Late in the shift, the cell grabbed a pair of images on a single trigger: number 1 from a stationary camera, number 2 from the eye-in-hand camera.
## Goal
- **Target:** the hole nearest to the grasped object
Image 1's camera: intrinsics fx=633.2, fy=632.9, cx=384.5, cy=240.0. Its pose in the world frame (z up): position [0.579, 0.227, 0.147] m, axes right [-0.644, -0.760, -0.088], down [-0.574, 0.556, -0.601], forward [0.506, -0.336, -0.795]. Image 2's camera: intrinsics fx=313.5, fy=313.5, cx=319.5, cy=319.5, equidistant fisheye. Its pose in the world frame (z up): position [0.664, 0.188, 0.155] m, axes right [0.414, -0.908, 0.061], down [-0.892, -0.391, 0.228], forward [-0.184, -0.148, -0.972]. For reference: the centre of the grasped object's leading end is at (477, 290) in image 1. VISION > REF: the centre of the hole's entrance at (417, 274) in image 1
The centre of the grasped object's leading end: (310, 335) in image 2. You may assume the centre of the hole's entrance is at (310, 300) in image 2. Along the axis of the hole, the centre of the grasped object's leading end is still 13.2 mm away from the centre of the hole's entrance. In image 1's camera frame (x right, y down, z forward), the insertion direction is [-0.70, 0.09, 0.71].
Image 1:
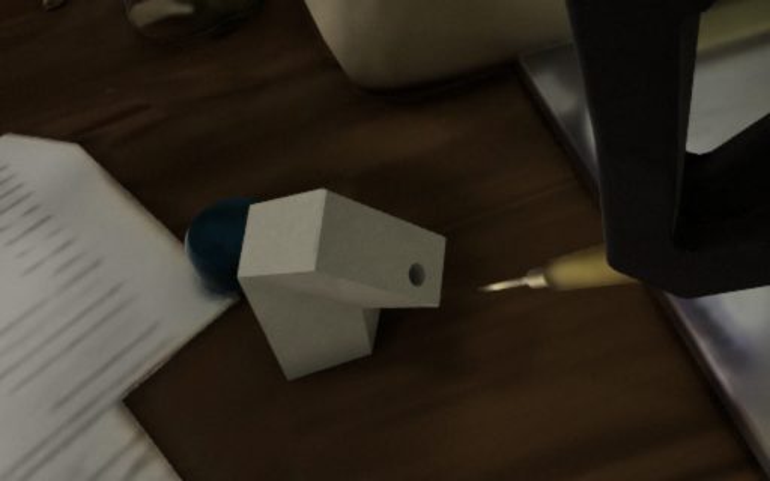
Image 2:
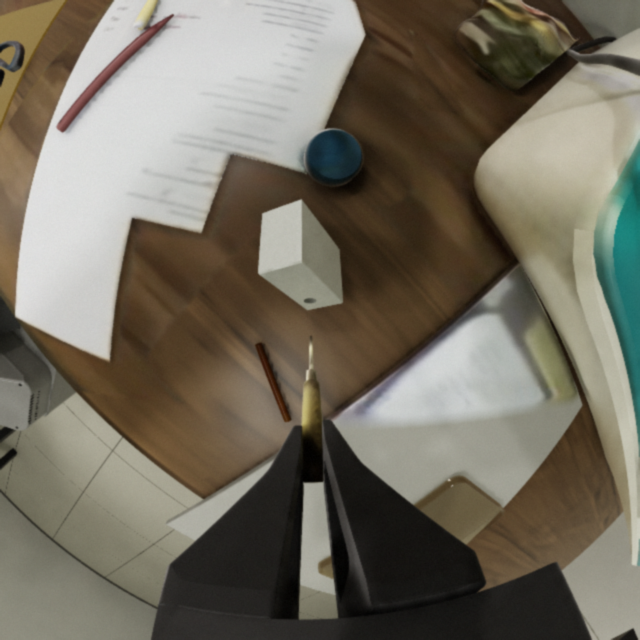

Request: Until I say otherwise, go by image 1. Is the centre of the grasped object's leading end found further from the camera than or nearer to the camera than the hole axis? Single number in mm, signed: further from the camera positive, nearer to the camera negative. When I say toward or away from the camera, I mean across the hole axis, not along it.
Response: 5.3

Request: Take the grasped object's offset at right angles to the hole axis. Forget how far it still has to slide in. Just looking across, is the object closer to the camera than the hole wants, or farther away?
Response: farther away

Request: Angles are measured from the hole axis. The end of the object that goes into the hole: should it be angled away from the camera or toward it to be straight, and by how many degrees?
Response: Toward the camera, 9°

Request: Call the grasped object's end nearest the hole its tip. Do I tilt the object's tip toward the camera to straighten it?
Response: Yes.

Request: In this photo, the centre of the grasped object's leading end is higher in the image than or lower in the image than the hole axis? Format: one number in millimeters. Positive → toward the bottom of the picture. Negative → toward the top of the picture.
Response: 4.3

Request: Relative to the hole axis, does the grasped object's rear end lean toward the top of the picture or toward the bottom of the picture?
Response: up

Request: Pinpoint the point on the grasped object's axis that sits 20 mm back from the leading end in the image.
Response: (546, 276)

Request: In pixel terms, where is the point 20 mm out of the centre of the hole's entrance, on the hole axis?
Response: (486, 270)

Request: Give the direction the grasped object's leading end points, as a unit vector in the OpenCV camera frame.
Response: [-0.57, 0.20, 0.79]

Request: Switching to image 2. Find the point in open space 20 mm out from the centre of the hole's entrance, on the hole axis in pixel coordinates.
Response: (311, 346)

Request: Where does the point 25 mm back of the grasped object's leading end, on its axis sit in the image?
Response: (311, 390)

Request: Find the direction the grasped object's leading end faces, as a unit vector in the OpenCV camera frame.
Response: [-0.03, -0.85, 0.52]

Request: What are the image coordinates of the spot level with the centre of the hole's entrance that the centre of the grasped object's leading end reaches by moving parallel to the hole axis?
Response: (310, 307)

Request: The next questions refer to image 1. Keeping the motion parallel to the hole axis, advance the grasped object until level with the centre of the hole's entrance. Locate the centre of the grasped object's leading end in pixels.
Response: (432, 292)

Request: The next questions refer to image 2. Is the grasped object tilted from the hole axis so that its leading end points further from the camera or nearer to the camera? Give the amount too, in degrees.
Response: further, 11°

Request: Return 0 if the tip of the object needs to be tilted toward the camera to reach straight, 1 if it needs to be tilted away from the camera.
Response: 0
